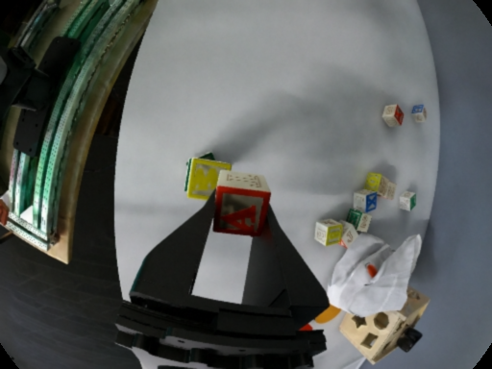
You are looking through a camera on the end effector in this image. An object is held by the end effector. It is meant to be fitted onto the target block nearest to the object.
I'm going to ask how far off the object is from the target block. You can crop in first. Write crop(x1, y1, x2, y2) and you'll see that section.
crop(190, 100, 330, 240)
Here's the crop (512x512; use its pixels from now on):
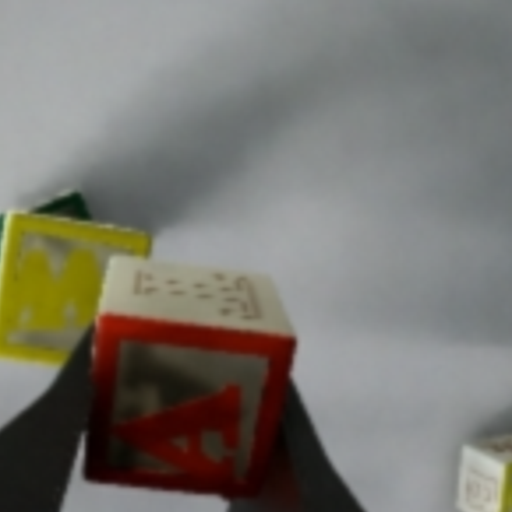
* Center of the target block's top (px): [71, 295]
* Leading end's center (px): [181, 337]
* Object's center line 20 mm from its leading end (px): [184, 384]
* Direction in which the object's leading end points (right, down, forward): [-0.05, -0.36, 0.93]
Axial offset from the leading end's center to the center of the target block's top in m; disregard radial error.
Hard to tell from nearly end-on: roughly 0.0110 to 0.0270 m. A side view would settle it.
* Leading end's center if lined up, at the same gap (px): [78, 305]
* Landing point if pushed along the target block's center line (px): [165, 325]
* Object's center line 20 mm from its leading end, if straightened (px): [211, 359]
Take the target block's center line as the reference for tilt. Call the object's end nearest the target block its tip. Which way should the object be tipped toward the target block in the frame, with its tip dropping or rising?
dropping
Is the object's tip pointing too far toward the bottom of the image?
No
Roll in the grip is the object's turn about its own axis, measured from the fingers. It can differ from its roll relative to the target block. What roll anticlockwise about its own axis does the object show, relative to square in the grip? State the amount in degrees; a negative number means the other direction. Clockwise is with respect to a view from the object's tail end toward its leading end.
9
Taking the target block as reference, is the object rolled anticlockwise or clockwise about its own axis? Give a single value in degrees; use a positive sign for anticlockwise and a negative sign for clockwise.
4
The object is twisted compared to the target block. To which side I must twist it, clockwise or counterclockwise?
Clockwise
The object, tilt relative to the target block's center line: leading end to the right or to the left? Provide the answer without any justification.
Right
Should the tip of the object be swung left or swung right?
It should be swung left.
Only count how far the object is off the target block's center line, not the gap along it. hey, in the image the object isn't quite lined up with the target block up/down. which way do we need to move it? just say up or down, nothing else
up
